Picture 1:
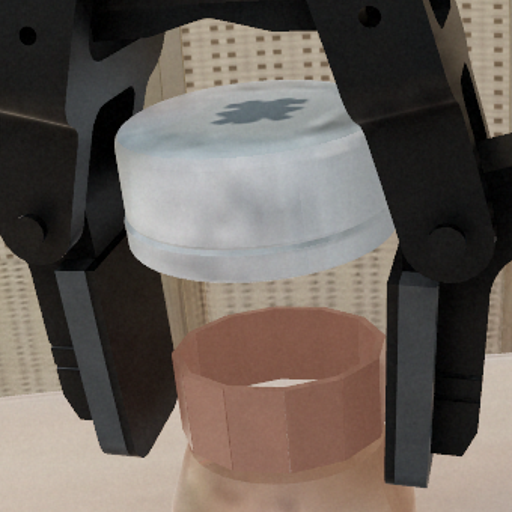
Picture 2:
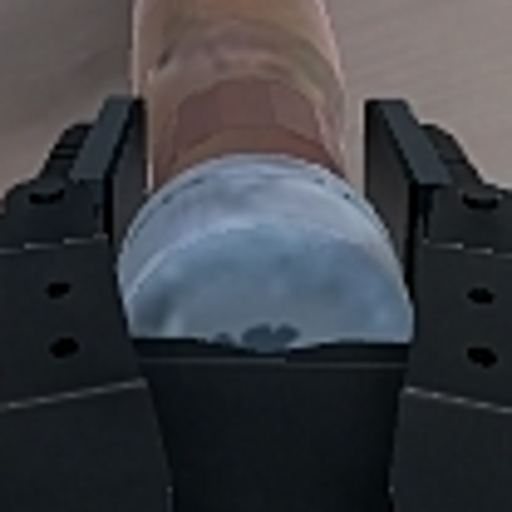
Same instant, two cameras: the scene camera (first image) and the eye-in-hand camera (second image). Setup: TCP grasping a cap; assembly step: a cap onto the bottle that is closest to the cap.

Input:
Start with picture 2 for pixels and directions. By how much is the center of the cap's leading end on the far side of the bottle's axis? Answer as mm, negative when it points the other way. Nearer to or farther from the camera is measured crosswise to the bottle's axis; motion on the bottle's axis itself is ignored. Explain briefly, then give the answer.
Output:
Picture 2: leading end at [256, 286], bottle at [250, 212]
Picture 1: leading end at [263, 221], bottle at [278, 343]
Let g be the gap along the axis, d the offset away from picture 2's camera, and s the offset to the right in picture 2
s ≈ 0.2 mm
In picture 2 it looks 10.1 mm out along the axis: 0.59 g + 0.81 d = 10.1
In picture 1 it looks 18.5 mm out along the axis: 0.92 g + 0.39 d + 0.09 s = 18.5
Solving: g = 21.4 mm, d = -3.1 mm
So: -3.1
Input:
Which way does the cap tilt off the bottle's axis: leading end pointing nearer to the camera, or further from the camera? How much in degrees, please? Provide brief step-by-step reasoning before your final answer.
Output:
If it were straight, the cap would be seen about 41° from end-on
It's seen about 33° from end-on
Its back end leans 41 - 33 = 8° nearer to the camera, so its leading end points further from the camera
So: further, 8°
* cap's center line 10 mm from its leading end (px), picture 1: [256, 159]
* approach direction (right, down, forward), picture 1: [0.06, 0.86, 0.51]
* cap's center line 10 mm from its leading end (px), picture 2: [260, 331]
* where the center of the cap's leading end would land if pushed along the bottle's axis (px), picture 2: [250, 196]
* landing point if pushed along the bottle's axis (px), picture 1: [273, 350]
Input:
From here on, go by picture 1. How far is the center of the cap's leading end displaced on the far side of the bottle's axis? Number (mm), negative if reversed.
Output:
-3.0
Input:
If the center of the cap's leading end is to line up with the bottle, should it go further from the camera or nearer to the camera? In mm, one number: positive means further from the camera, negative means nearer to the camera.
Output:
3.0
